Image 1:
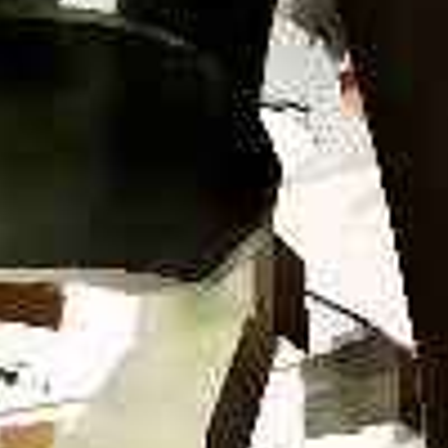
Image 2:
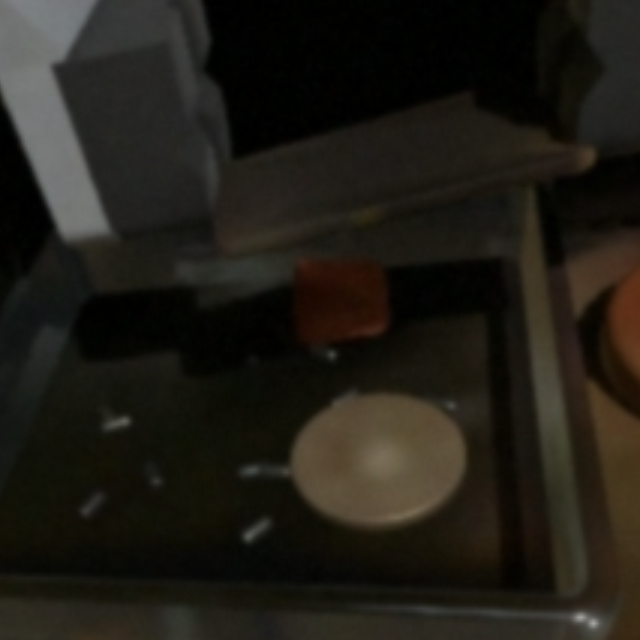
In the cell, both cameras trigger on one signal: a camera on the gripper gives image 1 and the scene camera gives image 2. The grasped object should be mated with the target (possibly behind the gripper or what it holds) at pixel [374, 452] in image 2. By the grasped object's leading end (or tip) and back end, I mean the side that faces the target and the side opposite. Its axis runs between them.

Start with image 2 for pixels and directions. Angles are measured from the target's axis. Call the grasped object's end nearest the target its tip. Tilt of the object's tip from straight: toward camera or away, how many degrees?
Toward, 1.7°

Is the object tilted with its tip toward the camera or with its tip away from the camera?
It's tilted 1.7° with its tip toward the camera.

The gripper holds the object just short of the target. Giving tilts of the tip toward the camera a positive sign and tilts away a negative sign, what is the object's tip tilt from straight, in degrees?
+1.7°

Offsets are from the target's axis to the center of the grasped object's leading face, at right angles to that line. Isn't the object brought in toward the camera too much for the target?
No

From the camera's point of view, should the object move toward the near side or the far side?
Toward the near side.

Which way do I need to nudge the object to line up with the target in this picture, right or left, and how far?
Left, 3 mm

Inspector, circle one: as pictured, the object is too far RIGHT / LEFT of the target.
Right

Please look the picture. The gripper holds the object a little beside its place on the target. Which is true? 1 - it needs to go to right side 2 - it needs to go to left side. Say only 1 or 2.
2
